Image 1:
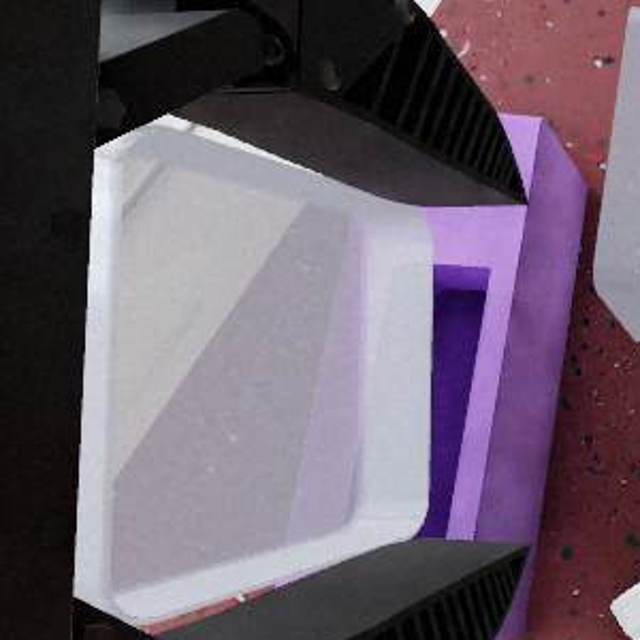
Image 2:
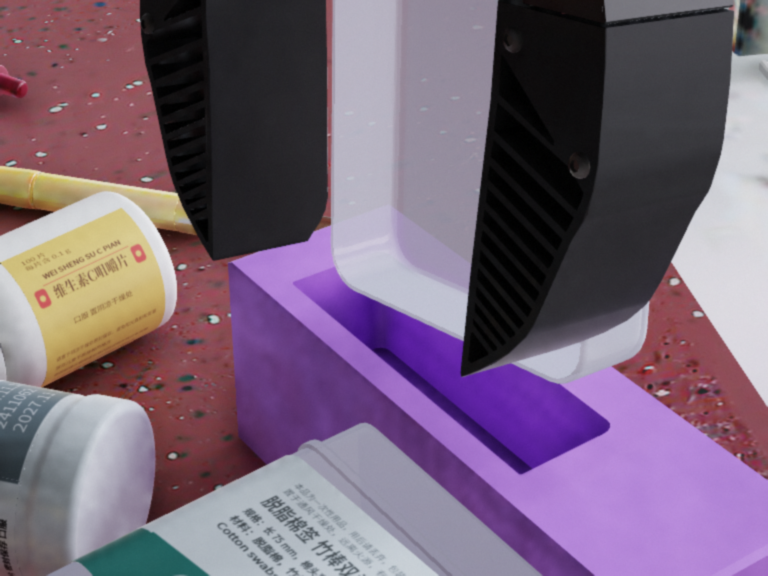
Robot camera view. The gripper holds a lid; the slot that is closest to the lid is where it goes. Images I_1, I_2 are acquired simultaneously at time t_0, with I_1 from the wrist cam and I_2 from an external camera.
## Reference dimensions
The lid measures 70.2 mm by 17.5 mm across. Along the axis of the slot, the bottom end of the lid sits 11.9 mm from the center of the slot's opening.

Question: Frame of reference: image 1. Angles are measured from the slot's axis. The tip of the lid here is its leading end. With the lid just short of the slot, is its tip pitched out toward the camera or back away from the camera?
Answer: Out toward the camera
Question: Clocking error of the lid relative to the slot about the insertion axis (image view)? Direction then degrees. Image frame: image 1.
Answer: CCW 4 deg
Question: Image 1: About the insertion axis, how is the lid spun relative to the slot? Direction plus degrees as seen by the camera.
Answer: CCW 4°
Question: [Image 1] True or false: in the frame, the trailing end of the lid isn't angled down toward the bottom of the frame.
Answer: False
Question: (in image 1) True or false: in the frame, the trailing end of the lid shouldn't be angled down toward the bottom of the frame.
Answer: True
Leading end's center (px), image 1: [395, 371]
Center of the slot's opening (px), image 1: [414, 421]
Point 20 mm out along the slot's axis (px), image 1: [371, 412]
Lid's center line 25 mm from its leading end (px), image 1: [312, 371]
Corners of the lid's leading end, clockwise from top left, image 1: [362, 229], [434, 227], [429, 518], [356, 516]
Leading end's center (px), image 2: [479, 323]
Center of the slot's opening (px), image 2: [444, 351]
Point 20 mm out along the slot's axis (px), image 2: [446, 265]
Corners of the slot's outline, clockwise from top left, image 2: [291, 282], [381, 248], [617, 428], [519, 474]
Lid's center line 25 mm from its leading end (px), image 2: [484, 197]
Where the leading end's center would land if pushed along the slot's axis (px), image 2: [477, 374]
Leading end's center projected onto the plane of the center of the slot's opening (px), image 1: [419, 379]
